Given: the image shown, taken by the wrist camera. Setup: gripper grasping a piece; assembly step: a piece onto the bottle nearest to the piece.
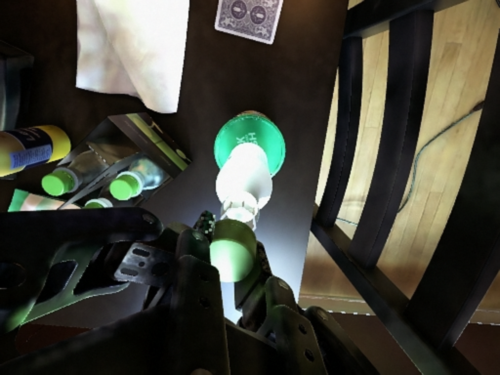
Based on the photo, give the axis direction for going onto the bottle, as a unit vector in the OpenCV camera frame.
[0.03, -0.33, 0.94]
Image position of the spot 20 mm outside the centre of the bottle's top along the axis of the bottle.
[235, 241]
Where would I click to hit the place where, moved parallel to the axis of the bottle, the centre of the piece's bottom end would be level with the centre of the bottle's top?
[234, 222]
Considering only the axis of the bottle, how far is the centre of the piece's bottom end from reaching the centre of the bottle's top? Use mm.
21 mm
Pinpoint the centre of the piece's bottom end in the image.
[230, 241]
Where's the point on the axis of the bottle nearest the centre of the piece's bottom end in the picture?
[235, 241]
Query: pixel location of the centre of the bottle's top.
[238, 223]
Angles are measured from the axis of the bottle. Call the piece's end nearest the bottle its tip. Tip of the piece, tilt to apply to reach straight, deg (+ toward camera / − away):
-5°
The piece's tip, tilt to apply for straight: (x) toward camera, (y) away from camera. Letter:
y
